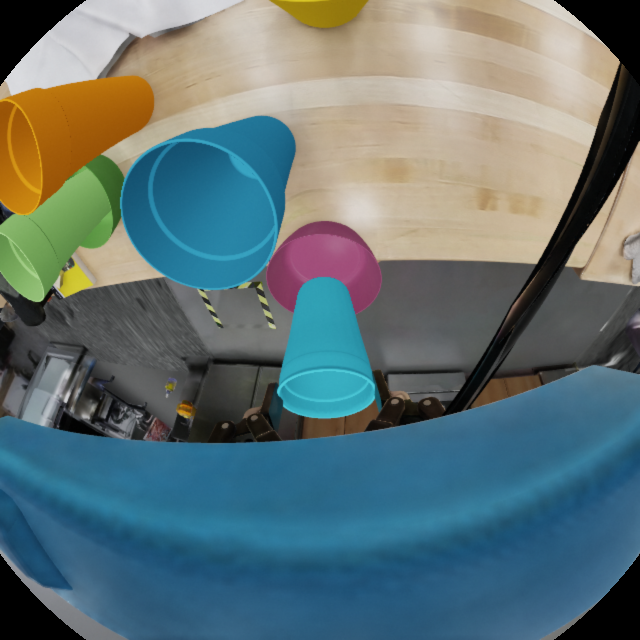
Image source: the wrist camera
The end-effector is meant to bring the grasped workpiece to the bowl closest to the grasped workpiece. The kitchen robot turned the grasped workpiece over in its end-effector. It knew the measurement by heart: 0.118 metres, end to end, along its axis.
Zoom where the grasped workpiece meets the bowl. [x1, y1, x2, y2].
[190, 170, 470, 450]
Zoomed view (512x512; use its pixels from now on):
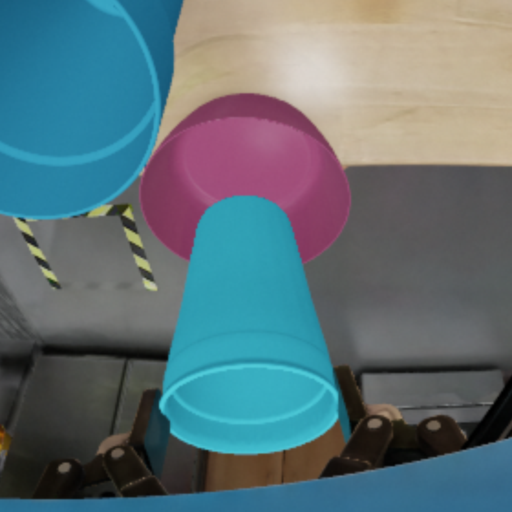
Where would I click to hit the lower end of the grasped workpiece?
(244, 231)
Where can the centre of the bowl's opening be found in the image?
(244, 206)
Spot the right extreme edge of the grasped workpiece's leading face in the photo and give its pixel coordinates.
(290, 232)
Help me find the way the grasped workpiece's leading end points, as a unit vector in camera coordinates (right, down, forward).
[-0.01, -0.70, 0.71]
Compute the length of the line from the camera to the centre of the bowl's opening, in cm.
28.2 cm
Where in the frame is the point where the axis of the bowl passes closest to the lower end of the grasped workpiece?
(243, 216)
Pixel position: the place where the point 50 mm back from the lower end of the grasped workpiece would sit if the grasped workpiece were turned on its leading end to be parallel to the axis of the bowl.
(239, 301)
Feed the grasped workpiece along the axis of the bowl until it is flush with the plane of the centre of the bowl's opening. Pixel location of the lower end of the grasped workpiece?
(245, 221)
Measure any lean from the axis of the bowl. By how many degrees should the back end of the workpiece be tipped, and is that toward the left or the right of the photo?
4°, toward the left.
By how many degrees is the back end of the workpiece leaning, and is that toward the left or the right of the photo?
4°, toward the right.
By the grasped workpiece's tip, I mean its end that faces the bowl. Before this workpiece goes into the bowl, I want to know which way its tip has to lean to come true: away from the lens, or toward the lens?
Toward the lens
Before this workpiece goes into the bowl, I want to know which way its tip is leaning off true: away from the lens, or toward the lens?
Away from the lens
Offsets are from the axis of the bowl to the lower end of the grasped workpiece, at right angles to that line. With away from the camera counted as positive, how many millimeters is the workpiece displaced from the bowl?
11.3 mm
